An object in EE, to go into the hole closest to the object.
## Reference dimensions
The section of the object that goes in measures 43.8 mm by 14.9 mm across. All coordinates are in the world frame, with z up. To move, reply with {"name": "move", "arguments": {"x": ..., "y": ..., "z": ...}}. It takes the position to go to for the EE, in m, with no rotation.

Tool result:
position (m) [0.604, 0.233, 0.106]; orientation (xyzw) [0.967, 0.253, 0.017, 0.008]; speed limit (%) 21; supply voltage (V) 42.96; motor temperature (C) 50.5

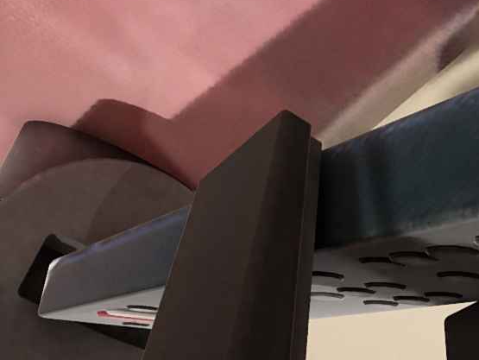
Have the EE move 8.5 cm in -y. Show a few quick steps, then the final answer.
Now at [0.604, 0.233, 0.106]
Move by [0.000, -0.085, 0.000]
x: 0.604 + 0.000 = 0.604
y: 0.233 - 0.085 = 0.148
z: 0.106 + 0.000 = 0.106
=> {"name": "move", "arguments": {"x": 0.604, "y": 0.148, "z": 0.106}}
